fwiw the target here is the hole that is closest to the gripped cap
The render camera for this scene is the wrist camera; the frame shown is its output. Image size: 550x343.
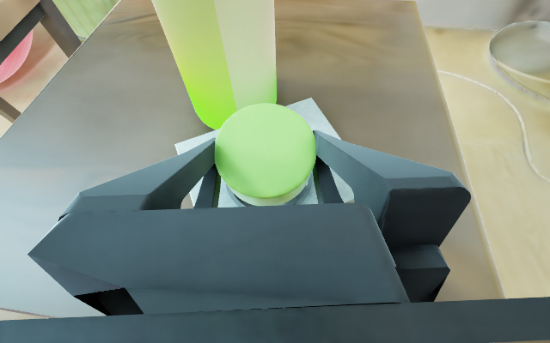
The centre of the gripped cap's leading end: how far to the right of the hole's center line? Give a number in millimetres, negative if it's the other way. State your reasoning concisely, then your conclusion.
Leading end at [266, 163], hole at [268, 175]
Gap along the axis ≈ 22.4 mm
Pushed straight in, it lands at [268, 181]
Its miss has a component of 0.8 px left
Scale that way ≈ 1.6 px/mm
Offset = 0.8 / 1.6 = 0.5 mm
=> -0.5

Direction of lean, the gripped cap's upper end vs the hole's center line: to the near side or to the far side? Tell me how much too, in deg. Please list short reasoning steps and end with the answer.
If it were straight, the gripped cap would be seen about 31° from end-on
It's seen about 20° from end-on
Its upper end leans 31 - 20 = 11° to the near side, so its leading end points to the far side
=> near side, 11°

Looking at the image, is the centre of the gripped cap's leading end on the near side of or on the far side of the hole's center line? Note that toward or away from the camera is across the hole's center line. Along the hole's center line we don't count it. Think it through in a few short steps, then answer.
Leading end at [266, 163], hole at [268, 175]
Gap along the axis ≈ 22.4 mm
Pushed straight in, it lands at [268, 181]
Its miss has a component of 6.5 px to the near side
Scale that way ≈ 1.41 px/mm
Offset = 6.5 / 1.41 = 4.6 mm
=> near side
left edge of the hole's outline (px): [229, 178]
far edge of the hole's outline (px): [266, 143]
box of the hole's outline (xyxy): [229, 143, 308, 212]
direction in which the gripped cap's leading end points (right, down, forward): [0.01, 0.31, 0.95]
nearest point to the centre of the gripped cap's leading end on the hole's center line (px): [267, 156]
